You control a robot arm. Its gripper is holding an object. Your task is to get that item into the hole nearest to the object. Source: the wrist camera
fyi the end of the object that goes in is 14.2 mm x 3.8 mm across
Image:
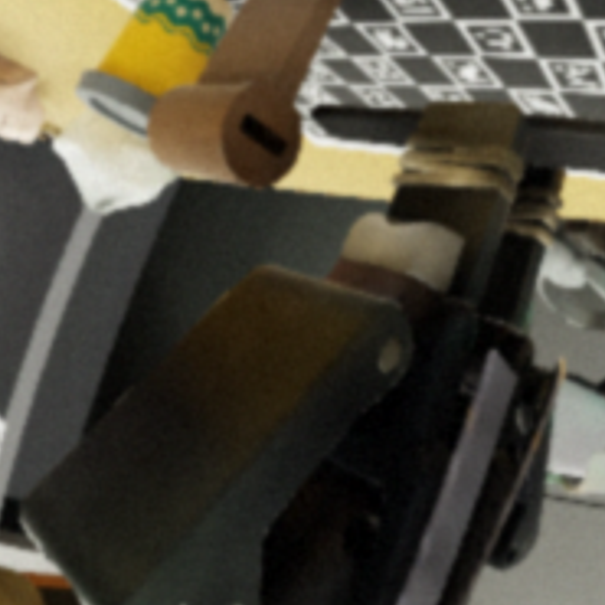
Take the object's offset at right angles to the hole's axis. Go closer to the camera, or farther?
Closer.
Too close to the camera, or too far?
Too far.
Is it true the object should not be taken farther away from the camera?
Yes
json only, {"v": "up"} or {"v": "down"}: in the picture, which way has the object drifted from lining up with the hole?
{"v": "up"}
